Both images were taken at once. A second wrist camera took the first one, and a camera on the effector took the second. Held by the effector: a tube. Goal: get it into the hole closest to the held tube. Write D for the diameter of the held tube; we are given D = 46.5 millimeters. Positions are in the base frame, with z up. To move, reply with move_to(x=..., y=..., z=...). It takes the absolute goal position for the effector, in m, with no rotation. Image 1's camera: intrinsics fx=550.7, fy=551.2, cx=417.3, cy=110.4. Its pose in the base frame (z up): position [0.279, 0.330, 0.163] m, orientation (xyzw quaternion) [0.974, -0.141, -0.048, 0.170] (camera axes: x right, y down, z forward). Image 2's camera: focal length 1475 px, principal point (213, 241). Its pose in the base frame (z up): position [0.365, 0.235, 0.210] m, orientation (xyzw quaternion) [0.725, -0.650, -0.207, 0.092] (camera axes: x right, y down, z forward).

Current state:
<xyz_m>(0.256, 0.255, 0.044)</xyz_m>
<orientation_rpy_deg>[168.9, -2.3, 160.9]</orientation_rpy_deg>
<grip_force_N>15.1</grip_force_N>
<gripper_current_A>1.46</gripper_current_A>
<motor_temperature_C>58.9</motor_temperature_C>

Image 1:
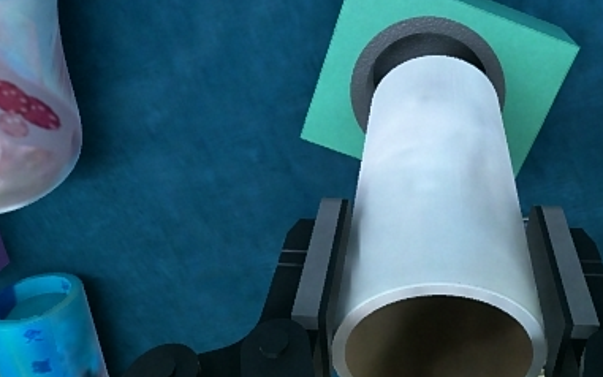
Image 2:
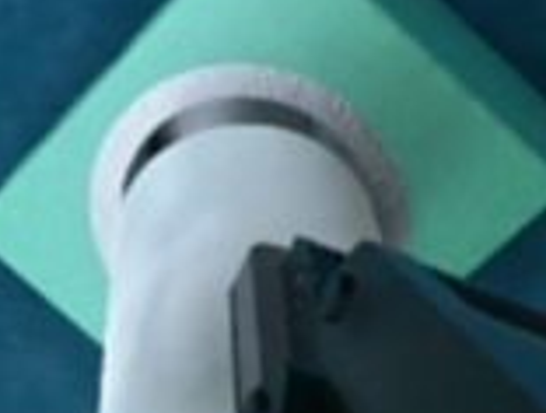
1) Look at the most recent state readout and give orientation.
[168.9, -2.3, 160.9]

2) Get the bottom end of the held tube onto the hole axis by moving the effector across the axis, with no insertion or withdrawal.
move_to(x=0.253, y=0.257, z=0.044)
